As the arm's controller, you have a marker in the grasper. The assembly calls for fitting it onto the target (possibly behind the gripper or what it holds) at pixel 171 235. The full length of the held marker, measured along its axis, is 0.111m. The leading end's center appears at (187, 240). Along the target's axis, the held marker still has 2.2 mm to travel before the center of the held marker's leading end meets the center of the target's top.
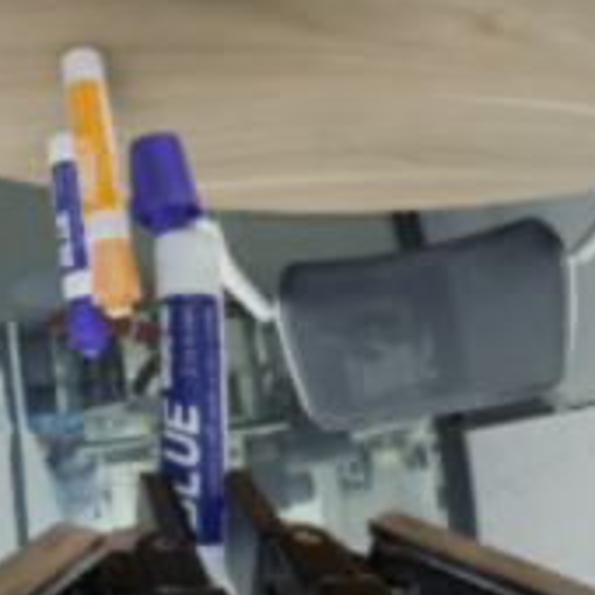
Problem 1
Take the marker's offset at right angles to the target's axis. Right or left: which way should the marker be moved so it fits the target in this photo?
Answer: left
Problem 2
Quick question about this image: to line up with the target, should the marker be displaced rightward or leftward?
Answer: It should be displaced leftward.
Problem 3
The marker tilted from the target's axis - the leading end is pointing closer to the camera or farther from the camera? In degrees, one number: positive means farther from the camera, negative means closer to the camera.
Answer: 2
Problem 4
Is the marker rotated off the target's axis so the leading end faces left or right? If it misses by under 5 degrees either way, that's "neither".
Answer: right
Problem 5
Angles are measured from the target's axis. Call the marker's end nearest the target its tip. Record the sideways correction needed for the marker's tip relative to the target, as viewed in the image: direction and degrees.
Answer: Left, 7°
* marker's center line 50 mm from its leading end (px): (192, 425)
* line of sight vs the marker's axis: 68 degrees
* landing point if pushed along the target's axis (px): (185, 233)
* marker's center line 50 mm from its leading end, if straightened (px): (216, 423)
